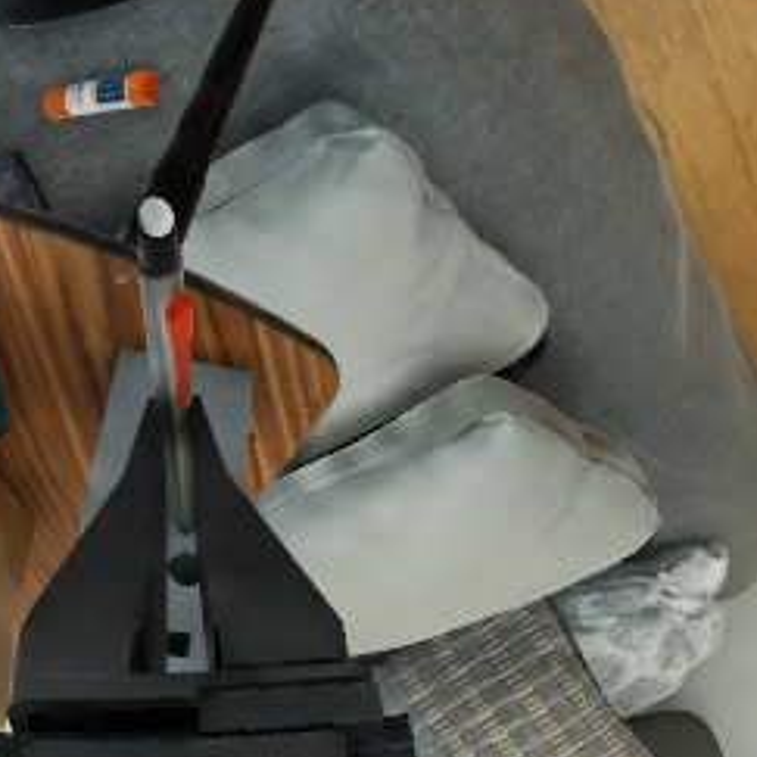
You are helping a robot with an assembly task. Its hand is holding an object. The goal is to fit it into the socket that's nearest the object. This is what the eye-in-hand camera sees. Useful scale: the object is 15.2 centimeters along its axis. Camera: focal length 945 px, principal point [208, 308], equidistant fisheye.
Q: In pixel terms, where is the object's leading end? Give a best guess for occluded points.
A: [186, 534]

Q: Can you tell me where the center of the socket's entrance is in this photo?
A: [187, 569]

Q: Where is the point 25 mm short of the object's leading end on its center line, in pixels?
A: [183, 503]

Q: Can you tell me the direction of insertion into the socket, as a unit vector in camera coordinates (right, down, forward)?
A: [-0.15, 0.70, 0.70]

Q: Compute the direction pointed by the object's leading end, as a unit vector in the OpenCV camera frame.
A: [0.01, 0.56, 0.83]

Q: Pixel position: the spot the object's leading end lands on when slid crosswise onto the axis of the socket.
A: [190, 558]

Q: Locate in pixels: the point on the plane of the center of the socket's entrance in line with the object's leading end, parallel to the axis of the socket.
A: [183, 545]

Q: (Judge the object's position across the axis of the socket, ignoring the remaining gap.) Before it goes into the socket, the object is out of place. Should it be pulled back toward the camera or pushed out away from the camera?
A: Pulled back

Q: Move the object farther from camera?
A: No

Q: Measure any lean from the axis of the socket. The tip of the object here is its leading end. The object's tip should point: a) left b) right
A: a

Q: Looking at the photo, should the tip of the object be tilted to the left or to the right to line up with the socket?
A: To the left.

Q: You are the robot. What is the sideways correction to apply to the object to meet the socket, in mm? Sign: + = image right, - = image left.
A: +2.8 mm

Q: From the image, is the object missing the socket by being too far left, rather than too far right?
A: Yes

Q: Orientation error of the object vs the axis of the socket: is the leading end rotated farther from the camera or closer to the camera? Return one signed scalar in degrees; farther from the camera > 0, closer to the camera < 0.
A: 13.1

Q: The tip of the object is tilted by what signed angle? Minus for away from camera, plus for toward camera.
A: -13.1°
